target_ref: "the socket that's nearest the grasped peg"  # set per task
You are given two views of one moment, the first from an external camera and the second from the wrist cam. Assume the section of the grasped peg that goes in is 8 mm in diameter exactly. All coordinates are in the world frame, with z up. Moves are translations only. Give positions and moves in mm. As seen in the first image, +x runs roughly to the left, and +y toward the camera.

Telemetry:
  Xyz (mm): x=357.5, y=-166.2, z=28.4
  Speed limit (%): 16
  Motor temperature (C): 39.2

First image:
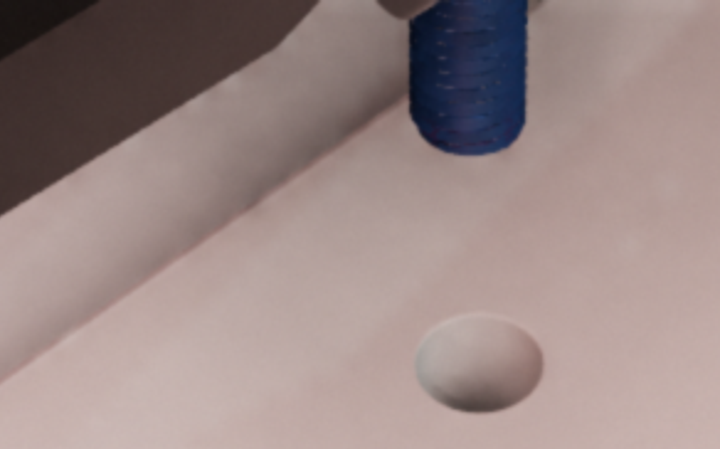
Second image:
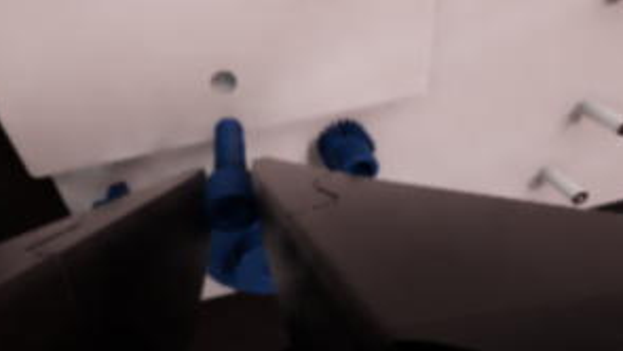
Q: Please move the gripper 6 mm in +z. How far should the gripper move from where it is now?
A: x=0.0, y=0.0, z=6.0
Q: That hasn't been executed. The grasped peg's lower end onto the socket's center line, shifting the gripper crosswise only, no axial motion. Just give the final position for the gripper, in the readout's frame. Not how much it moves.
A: x=356.8, y=-164.4, z=28.4
